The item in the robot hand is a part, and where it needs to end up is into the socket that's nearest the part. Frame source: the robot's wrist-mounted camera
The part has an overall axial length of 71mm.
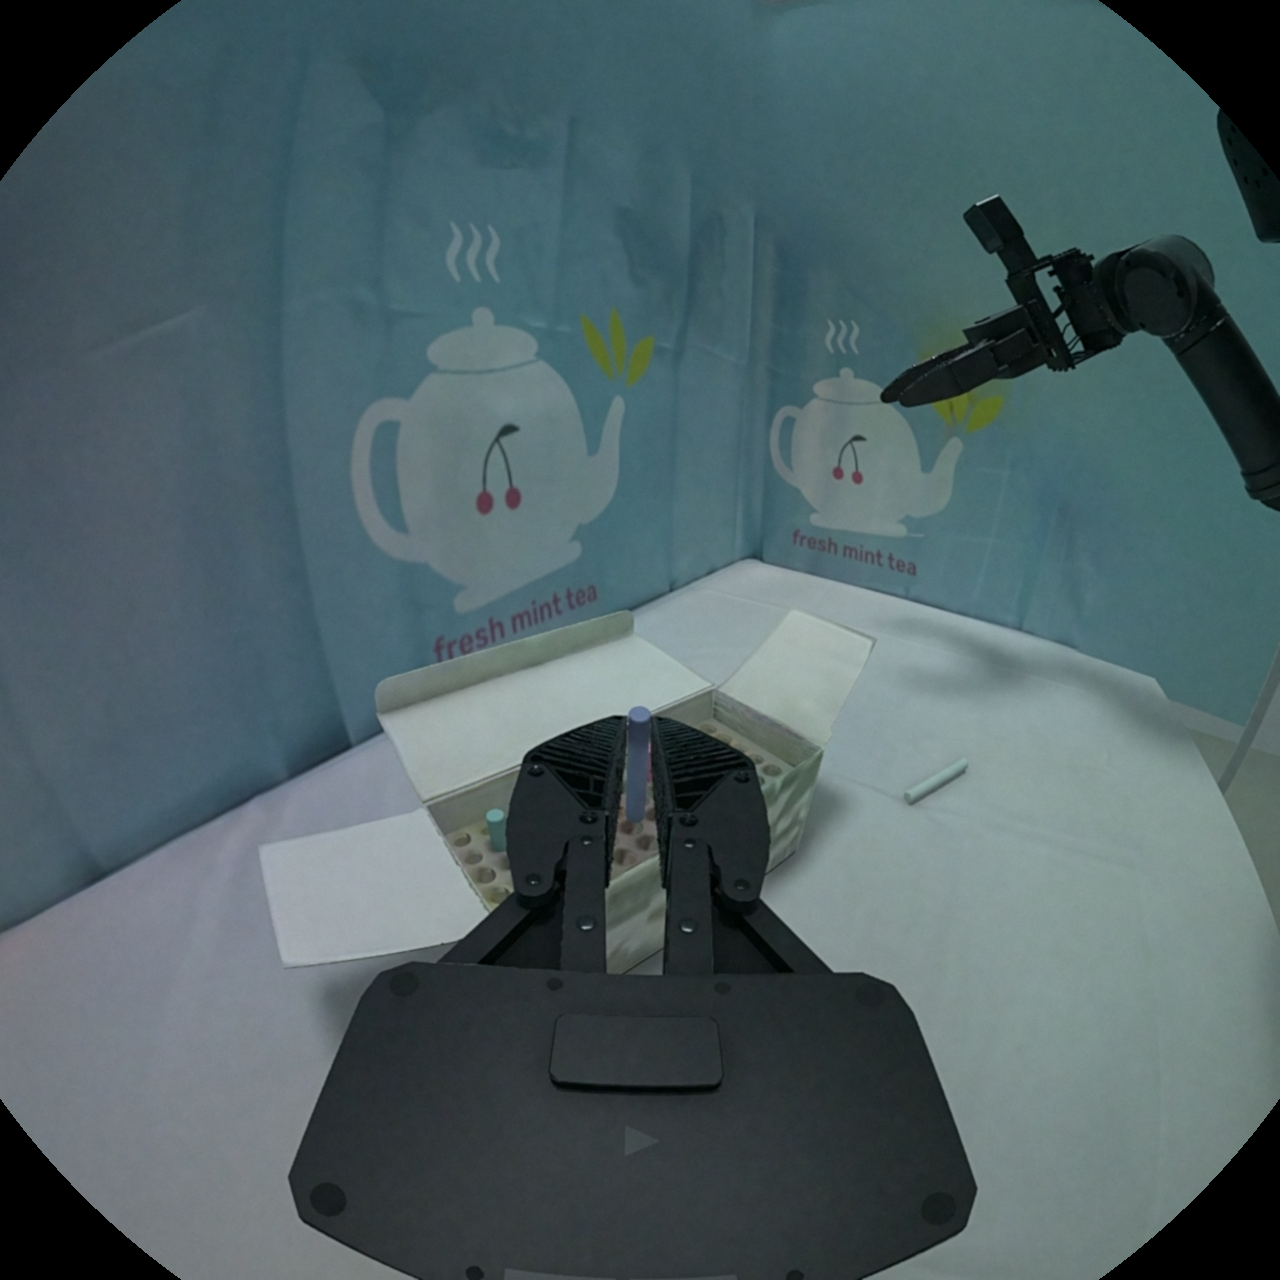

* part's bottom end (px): [635, 814]
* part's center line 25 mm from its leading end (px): [636, 784]
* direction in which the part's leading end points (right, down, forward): [-0.03, 0.74, 0.67]
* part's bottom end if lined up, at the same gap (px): [634, 820]
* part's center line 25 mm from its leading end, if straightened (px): [636, 772]
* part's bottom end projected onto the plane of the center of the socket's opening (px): [635, 821]
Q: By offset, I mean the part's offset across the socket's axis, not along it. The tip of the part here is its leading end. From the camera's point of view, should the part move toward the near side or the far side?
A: Toward the near side.
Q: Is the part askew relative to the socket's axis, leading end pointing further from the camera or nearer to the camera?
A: further
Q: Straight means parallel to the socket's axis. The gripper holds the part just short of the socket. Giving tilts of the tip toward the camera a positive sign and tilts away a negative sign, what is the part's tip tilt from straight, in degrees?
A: -16.5°
